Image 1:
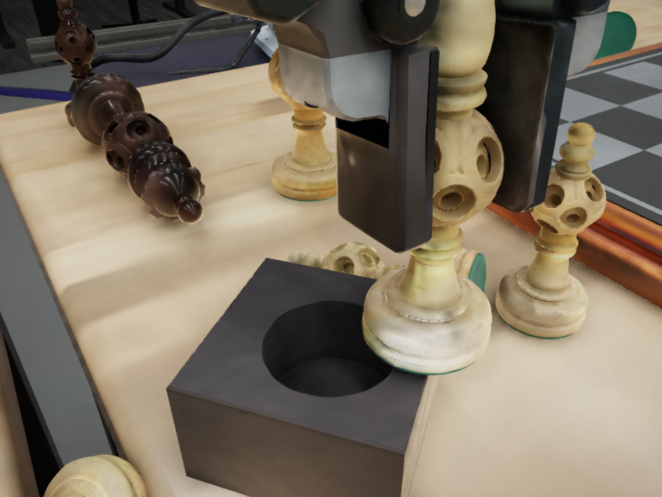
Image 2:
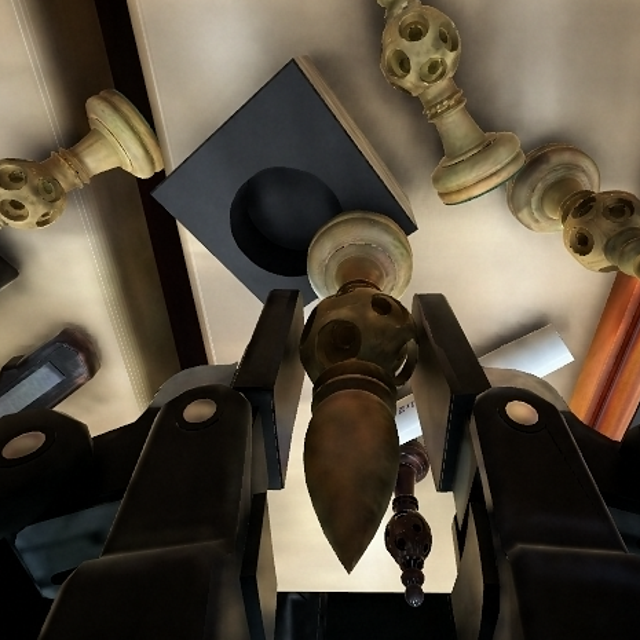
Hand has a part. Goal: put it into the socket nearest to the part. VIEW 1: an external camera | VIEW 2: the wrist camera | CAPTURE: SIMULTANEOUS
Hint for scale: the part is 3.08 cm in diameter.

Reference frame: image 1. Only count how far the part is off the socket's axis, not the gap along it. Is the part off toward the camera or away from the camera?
away from the camera
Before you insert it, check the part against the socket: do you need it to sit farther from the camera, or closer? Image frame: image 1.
Closer
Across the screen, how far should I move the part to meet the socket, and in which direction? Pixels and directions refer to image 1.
22.4 mm to the left
